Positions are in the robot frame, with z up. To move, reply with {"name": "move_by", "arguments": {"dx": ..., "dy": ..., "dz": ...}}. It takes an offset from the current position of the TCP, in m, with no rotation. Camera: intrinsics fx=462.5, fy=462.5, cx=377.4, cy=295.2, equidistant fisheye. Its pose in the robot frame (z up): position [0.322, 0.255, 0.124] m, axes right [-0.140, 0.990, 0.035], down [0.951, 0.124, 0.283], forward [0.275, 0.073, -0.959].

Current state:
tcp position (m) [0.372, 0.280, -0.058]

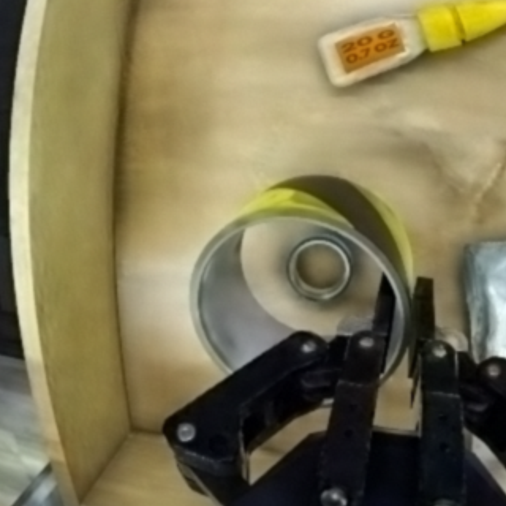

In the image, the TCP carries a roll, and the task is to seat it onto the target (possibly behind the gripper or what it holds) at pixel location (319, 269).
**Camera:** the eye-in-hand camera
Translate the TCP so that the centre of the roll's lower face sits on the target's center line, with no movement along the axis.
{"name": "move_by", "arguments": {"dx": 0.007, "dy": -0.001, "dz": 0.000}}

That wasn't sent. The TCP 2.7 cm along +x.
{"name": "move_by", "arguments": {"dx": 0.027, "dy": 0.000, "dz": 0.000}}
